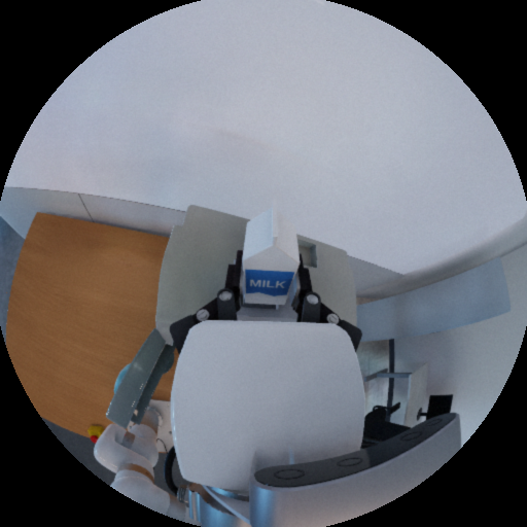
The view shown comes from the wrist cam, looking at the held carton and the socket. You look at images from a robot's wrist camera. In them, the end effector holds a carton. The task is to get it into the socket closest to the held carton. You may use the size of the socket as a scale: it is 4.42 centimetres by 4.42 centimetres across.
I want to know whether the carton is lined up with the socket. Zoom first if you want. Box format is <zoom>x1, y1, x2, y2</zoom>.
<zoom>170, 200, 340, 370</zoom>
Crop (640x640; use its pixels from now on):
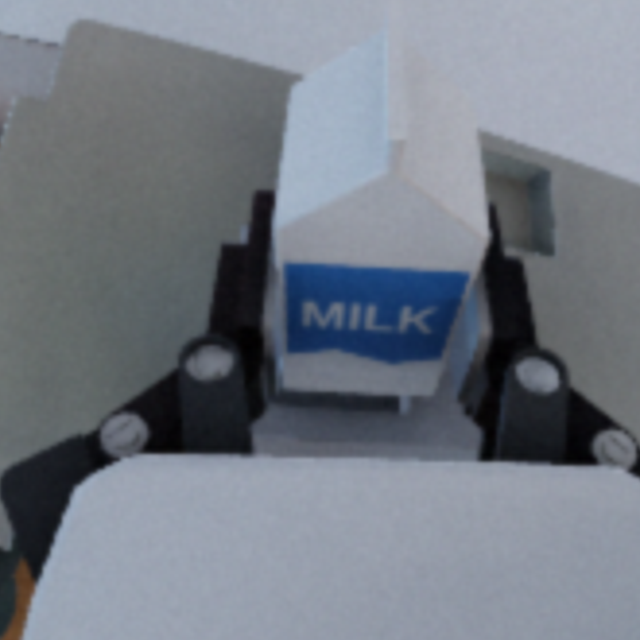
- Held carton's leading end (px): (360, 329)
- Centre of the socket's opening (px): (338, 340)
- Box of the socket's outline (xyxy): [258, 272, 411, 413]
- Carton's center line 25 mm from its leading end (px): (366, 281)
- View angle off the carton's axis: 30°

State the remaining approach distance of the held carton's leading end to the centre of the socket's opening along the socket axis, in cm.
Can't tell exactly from this far: probably 0.80 to 3.00 cm. A closer look would help.
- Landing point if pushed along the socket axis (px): (357, 343)

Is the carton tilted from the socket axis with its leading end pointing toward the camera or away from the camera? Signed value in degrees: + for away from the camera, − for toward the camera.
-5

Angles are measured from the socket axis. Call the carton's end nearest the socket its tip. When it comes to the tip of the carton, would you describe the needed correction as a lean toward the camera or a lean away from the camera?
Away

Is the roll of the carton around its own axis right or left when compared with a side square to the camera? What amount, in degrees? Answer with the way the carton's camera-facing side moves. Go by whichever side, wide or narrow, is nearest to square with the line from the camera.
5° right
